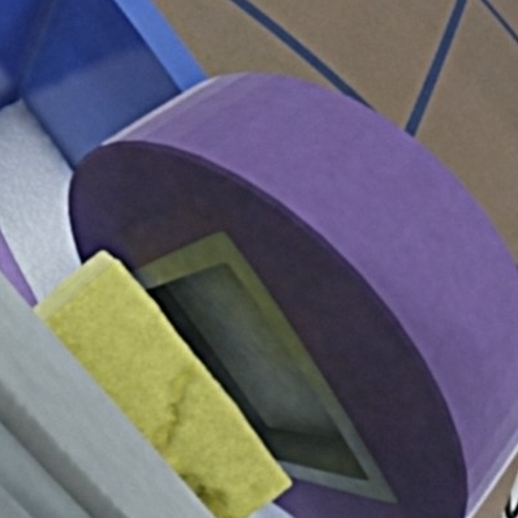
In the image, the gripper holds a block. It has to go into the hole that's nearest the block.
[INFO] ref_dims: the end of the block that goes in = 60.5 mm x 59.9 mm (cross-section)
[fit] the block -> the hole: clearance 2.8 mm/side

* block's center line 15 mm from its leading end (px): (139, 387)
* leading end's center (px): (188, 348)
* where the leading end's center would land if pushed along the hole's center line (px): (221, 319)
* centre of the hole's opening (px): (237, 378)

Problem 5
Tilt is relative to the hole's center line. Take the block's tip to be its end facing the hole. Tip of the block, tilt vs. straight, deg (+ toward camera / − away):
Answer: 19°

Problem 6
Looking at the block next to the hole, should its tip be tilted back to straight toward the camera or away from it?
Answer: Its tip should be tilted back away from the camera.
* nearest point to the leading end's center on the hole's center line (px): (207, 406)
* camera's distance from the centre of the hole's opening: 16.7 cm
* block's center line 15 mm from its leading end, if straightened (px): (142, 388)

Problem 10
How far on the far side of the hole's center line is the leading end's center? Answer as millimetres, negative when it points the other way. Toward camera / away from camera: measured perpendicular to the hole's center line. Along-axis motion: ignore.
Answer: -19

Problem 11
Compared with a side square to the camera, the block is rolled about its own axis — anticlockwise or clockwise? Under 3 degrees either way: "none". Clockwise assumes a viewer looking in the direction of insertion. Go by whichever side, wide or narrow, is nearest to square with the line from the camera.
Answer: clockwise
